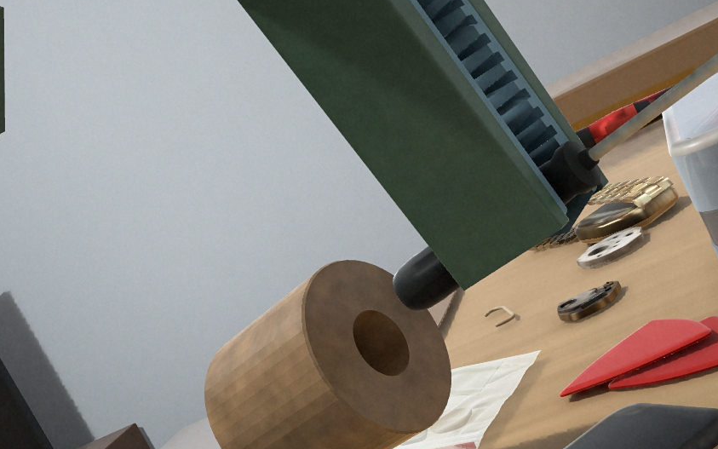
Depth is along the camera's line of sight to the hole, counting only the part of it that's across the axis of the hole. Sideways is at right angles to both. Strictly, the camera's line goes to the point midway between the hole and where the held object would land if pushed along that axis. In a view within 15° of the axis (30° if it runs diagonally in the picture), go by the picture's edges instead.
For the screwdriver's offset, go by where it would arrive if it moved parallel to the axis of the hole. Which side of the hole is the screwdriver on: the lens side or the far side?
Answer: the far side

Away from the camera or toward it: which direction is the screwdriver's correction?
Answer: Toward the camera.

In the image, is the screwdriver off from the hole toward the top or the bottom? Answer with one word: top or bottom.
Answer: top

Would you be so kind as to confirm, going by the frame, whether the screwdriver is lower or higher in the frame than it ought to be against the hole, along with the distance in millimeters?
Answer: Higher, 5.1 mm

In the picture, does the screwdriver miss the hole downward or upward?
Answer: It misses upward in the picture.
